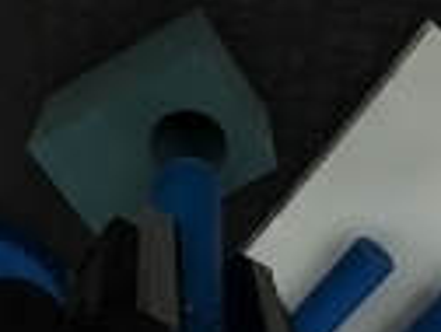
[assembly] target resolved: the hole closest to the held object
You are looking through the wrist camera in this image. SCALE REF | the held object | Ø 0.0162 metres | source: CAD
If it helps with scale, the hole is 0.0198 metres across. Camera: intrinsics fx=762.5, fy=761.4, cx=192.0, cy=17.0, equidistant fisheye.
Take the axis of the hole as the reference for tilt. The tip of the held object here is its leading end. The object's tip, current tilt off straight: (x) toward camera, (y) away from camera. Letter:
x

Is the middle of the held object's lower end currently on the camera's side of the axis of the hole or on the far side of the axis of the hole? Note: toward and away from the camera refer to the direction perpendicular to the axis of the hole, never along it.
Far side
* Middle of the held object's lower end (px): (186, 183)
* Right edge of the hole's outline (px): (227, 147)
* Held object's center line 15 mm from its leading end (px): (184, 223)
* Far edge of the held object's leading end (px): (185, 210)
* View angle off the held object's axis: 36°
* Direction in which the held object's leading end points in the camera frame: [0.02, -0.40, 0.92]
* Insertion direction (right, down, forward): [0.01, -0.30, 0.95]
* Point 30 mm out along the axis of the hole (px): (185, 210)
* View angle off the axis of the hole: 27°
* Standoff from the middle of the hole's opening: 12 mm
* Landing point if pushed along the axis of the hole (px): (187, 160)
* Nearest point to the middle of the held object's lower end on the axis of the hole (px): (186, 169)
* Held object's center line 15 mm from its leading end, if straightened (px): (185, 217)
